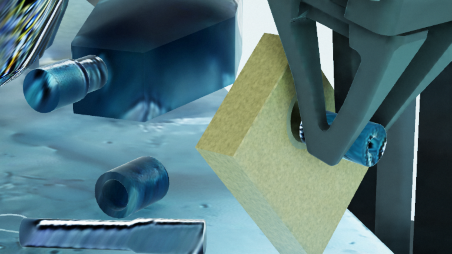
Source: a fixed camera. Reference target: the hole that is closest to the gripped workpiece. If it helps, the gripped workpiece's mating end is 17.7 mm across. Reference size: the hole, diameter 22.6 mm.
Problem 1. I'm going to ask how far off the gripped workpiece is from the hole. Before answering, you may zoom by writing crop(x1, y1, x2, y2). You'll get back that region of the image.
crop(260, 70, 390, 200)
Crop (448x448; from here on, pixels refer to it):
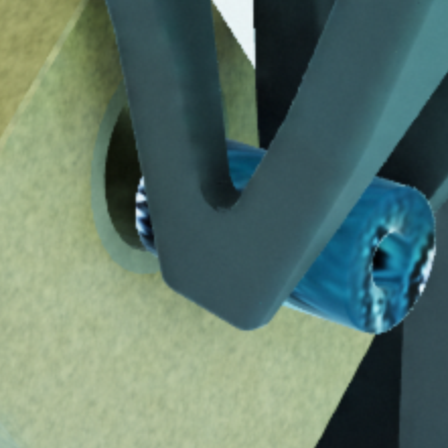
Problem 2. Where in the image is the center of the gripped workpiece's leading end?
(177, 192)
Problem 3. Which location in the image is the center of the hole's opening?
(160, 159)
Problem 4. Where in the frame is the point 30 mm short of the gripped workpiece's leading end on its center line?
(373, 255)
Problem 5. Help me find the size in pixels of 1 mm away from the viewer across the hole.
4.7
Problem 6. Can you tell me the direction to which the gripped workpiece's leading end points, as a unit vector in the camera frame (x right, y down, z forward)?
[-0.73, -0.25, 0.64]
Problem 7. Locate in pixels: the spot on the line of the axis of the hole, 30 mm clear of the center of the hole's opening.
(366, 202)
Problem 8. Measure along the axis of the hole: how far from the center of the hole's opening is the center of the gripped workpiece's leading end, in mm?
1.4 mm
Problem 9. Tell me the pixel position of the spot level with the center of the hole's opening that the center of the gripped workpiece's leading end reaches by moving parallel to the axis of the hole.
(167, 190)
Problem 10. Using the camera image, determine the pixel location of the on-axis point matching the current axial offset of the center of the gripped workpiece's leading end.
(170, 161)
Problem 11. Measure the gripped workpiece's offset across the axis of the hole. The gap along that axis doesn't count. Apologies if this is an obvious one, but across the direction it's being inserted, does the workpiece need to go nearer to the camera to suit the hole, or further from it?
nearer
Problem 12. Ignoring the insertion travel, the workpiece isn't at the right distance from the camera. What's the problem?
It's too far from the camera.
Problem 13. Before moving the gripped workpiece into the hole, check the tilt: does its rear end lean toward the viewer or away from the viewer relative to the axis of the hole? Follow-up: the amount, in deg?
Toward, 2°
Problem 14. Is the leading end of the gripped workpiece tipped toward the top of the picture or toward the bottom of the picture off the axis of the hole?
Up
